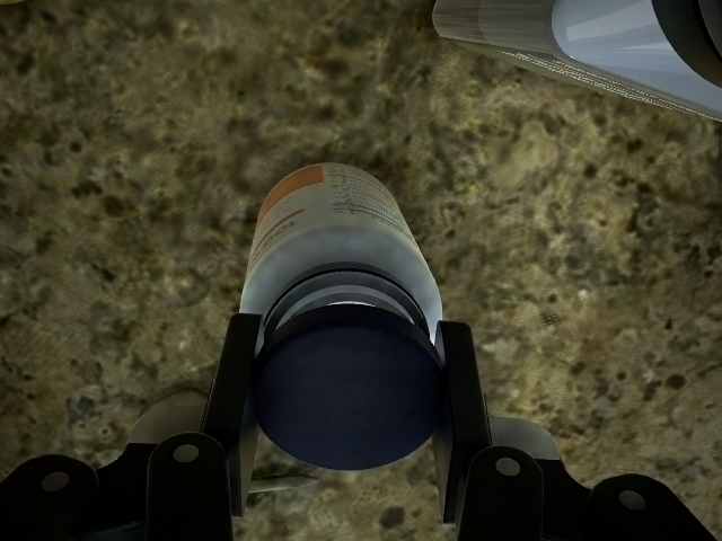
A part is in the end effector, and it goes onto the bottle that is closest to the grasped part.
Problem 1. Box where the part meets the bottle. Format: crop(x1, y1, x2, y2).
crop(190, 251, 480, 541)
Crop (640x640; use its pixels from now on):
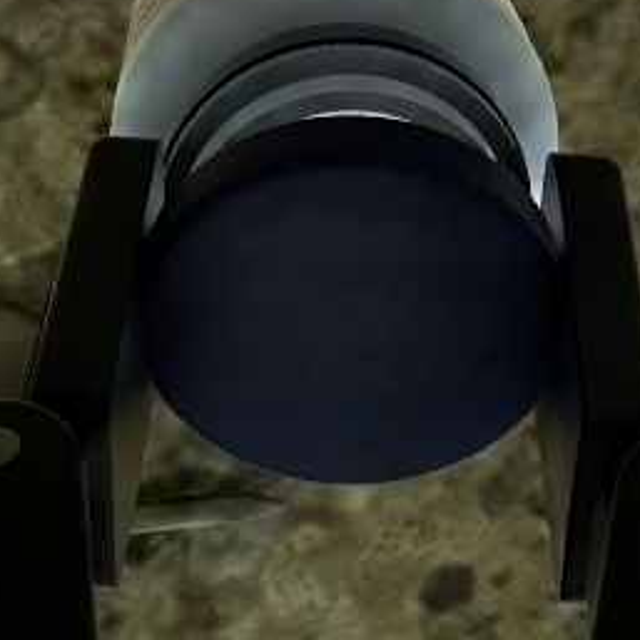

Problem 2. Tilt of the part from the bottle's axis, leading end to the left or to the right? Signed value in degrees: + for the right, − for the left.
6

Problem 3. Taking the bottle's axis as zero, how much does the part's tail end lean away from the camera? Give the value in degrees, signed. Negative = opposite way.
11

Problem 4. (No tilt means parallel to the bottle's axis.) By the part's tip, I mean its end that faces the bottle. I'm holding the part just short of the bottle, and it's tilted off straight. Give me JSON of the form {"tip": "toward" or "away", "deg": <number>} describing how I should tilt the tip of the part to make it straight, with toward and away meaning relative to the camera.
{"tip": "away", "deg": 11}

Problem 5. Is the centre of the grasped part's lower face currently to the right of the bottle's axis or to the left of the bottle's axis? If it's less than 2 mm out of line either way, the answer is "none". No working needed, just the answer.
none

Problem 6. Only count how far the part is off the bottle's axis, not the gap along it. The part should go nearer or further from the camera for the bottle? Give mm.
Further, 1 mm.
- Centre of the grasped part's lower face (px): [351, 288]
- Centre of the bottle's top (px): [348, 249]
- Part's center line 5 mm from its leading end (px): [350, 324]
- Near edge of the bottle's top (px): [327, 90]
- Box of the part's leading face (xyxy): [142, 114, 561, 441]
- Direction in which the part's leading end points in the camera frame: [0.00, -0.52, 0.86]
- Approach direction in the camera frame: [-0.08, -0.33, 0.94]
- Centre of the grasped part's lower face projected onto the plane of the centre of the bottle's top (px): [345, 243]
